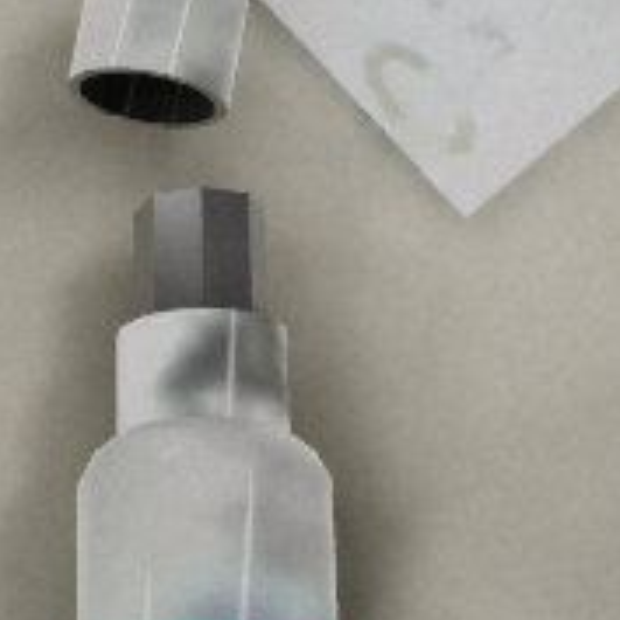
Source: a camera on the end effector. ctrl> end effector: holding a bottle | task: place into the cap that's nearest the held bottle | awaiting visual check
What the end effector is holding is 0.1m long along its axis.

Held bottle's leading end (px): x=198, y=212
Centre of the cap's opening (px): x=146, y=99
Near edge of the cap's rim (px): x=149, y=74
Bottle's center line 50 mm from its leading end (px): x=204, y=534
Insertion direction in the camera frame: [0.20, -0.97, 0.13]
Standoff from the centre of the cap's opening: 15.5 mm
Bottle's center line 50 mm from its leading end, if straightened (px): x=139, y=533
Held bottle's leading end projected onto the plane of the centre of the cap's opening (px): x=216, y=116
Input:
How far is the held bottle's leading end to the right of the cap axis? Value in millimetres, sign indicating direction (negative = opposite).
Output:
+11.0
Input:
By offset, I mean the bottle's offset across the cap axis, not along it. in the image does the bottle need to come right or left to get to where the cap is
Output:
left
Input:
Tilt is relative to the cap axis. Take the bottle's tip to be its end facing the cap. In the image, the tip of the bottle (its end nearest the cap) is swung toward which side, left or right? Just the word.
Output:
left
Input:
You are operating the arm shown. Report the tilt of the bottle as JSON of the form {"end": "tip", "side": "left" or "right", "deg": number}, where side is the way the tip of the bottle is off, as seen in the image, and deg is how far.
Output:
{"end": "tip", "side": "left", "deg": 11}
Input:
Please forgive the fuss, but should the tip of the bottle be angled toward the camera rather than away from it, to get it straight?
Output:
Yes
